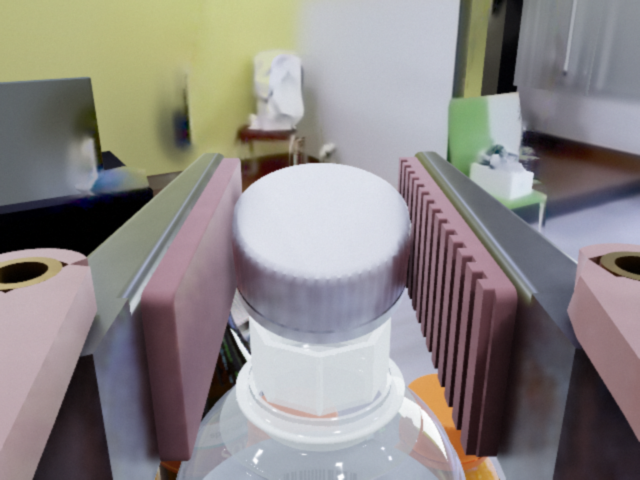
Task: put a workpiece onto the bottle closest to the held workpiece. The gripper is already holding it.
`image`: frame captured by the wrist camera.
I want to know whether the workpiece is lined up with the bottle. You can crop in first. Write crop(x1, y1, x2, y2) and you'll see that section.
crop(210, 110, 490, 390)
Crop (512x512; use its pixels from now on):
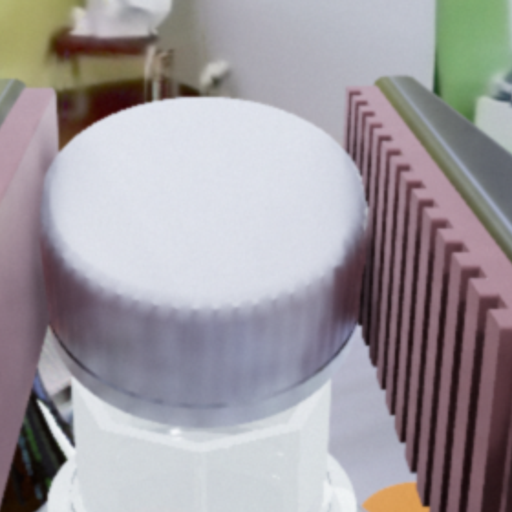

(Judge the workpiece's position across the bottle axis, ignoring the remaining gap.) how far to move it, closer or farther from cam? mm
closer, 4.2 mm

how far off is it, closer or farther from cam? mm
farther, 4.2 mm

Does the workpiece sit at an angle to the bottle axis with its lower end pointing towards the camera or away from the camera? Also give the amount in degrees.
20° away

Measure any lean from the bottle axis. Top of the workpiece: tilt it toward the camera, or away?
Away
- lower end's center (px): [202, 303]
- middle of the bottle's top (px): [201, 379]
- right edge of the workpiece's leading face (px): [356, 303]
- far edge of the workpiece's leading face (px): [202, 203]
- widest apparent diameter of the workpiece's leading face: 309 px
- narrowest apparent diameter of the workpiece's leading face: 224 px
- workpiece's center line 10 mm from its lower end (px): [203, 228]
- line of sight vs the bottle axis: 60°
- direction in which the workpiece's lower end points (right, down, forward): [0.00, 0.73, 0.68]
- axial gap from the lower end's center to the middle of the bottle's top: 6.0 mm
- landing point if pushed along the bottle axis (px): [203, 357]
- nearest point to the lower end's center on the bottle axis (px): [200, 323]
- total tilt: 20°
